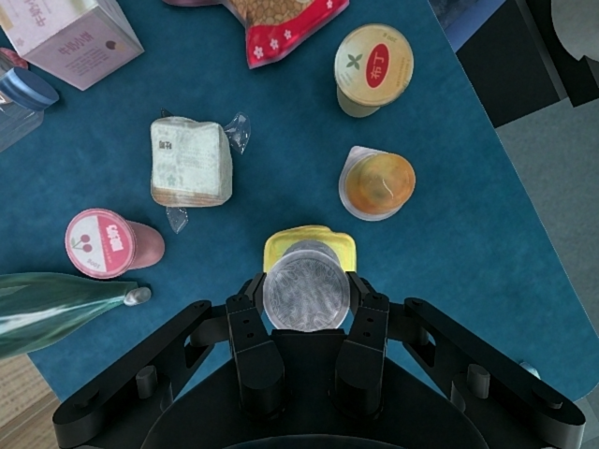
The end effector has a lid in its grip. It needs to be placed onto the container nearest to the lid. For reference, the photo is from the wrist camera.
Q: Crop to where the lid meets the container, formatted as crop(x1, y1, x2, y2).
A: crop(210, 200, 370, 360)
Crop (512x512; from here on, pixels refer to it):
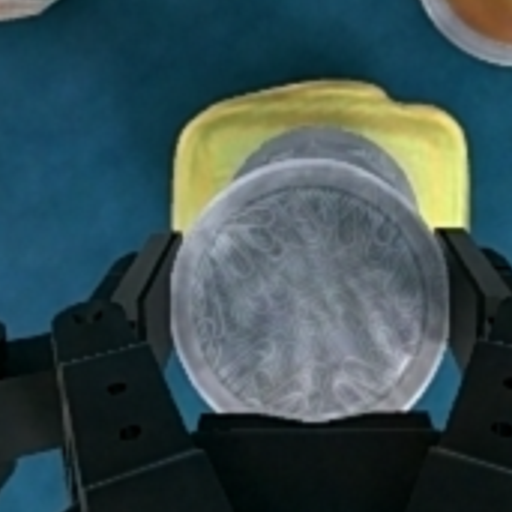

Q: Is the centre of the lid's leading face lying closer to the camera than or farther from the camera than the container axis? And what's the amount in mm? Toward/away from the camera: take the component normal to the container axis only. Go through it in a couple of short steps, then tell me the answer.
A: Leading end at (309, 290), container at (321, 235)
Gap along the axis ≈ 39.5 mm
Pushed straight on, it lands at (307, 234)
Its miss has a component of 1.2 px closer to the camera
Scale that way ≈ 3.27 px/mm
Offset = 1.2 / 3.27 = 0.4 mm
So: 0.4 mm closer
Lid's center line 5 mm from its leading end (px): (309, 297)
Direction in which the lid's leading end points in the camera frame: [0.02, 0.07, 1.00]
